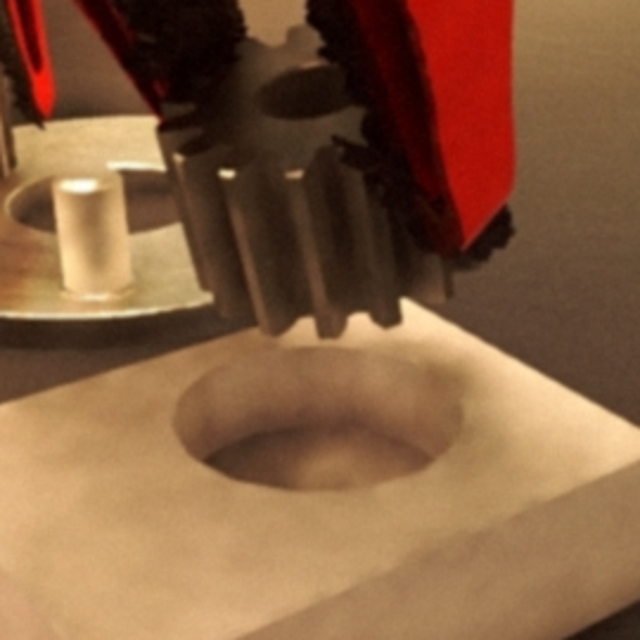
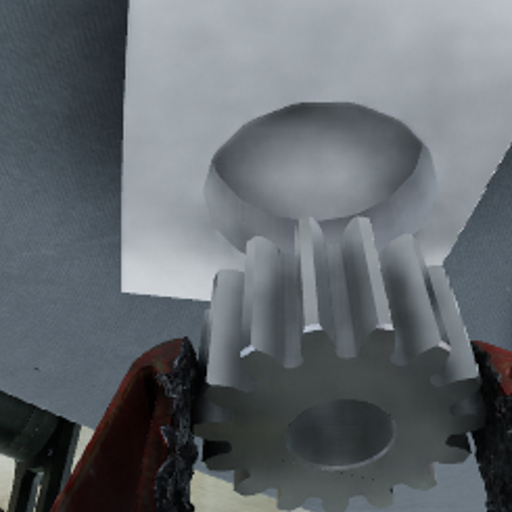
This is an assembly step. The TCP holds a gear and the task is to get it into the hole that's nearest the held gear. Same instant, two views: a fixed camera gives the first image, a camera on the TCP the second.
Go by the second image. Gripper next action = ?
Swing the gear's rear end 13.9° to the far side, pivoting on its leading end. Move the gear 6.0 mm to the near side. Then push it straight in.
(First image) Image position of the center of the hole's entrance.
(318, 411)
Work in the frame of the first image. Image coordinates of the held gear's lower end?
(343, 251)
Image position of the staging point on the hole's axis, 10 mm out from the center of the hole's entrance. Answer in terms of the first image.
(317, 352)
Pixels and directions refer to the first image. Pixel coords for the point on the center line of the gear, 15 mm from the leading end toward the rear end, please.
(326, 158)
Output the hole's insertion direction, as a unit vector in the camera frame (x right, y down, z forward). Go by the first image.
[0.00, 0.85, 0.53]
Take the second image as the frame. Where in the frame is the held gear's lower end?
(329, 320)
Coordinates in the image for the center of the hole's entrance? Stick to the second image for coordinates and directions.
(321, 197)
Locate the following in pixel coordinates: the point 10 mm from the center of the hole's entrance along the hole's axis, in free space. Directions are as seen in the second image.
(325, 236)
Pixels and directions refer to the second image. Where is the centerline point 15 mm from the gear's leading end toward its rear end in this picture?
(336, 385)
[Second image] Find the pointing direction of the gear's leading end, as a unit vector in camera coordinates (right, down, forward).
[0.00, -0.66, 0.75]
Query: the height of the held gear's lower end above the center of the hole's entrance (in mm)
23.9
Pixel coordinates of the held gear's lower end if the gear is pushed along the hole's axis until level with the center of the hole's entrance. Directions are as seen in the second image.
(322, 219)
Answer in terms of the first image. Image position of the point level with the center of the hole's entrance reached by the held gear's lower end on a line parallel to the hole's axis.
(343, 396)
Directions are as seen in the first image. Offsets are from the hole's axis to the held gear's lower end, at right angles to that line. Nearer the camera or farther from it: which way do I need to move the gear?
Nearer the camera.
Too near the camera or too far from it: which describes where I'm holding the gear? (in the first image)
Too far from it.
